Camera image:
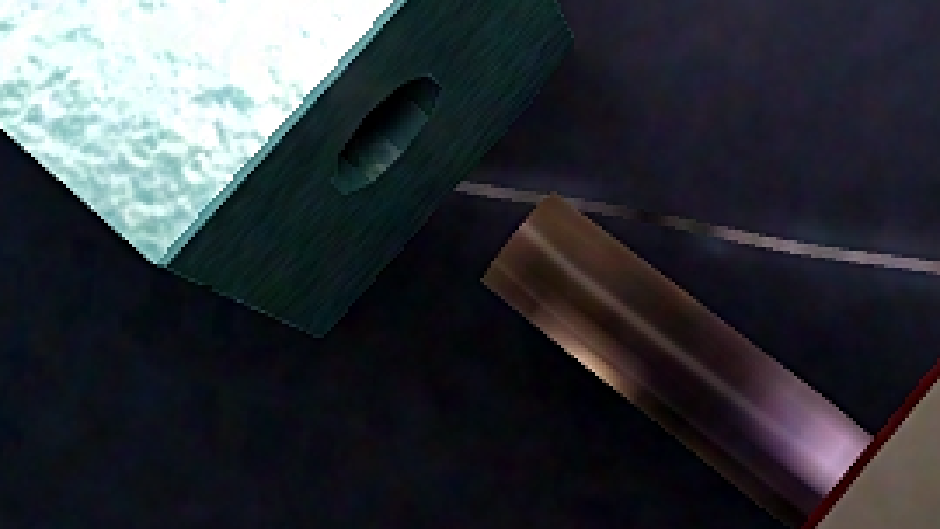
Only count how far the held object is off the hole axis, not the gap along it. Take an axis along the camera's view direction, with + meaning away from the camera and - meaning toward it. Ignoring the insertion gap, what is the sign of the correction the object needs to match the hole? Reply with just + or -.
-
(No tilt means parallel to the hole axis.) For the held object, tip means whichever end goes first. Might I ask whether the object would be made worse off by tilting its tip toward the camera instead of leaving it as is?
Yes
